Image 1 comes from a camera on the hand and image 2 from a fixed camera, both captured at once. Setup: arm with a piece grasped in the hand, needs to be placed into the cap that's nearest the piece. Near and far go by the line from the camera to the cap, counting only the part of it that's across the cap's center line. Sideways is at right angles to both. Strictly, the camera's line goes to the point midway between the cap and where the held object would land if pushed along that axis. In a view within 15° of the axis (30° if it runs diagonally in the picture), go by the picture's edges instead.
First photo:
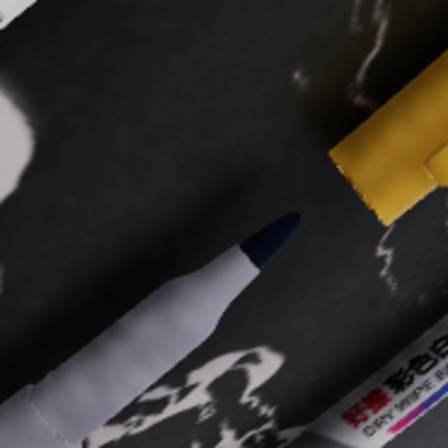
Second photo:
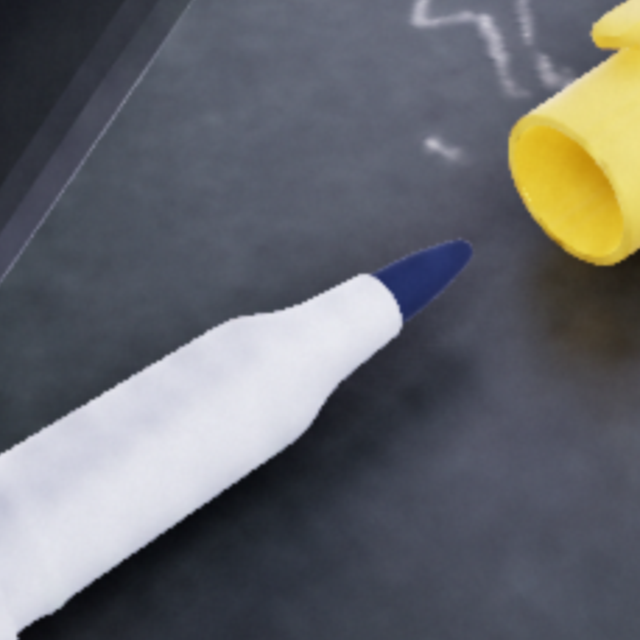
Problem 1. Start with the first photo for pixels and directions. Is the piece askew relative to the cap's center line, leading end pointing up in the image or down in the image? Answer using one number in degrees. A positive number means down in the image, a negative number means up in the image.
-2

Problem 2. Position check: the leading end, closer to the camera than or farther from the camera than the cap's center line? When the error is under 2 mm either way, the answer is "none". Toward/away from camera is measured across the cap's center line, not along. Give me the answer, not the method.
none

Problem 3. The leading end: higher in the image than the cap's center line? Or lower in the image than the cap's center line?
higher

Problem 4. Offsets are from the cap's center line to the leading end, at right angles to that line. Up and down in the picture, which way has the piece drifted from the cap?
Up

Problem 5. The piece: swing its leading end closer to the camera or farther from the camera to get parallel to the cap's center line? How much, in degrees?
1° closer
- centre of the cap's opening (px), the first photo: [356, 189]
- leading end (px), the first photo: [299, 213]
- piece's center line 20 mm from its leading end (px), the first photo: [165, 327]
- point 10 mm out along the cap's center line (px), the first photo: [287, 245]
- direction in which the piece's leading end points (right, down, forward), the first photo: [0.76, -0.65, 0.01]
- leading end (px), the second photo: [469, 245]
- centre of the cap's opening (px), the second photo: [567, 191]
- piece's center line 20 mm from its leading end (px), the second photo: [216, 408]
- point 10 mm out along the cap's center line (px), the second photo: [450, 272]
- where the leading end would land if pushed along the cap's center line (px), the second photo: [547, 192]
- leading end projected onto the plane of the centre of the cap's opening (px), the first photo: [346, 176]
